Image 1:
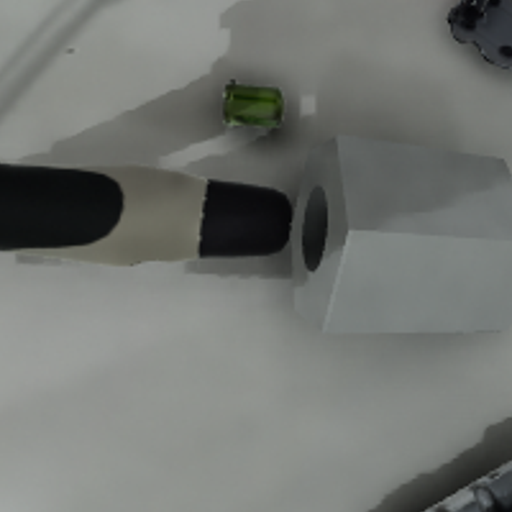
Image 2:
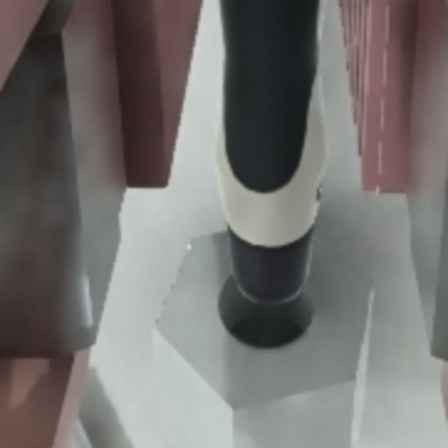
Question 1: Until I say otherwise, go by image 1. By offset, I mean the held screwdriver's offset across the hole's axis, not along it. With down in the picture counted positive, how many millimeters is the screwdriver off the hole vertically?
-1 mm

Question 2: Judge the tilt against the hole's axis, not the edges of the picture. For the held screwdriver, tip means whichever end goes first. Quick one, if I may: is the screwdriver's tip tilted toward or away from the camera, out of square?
Toward
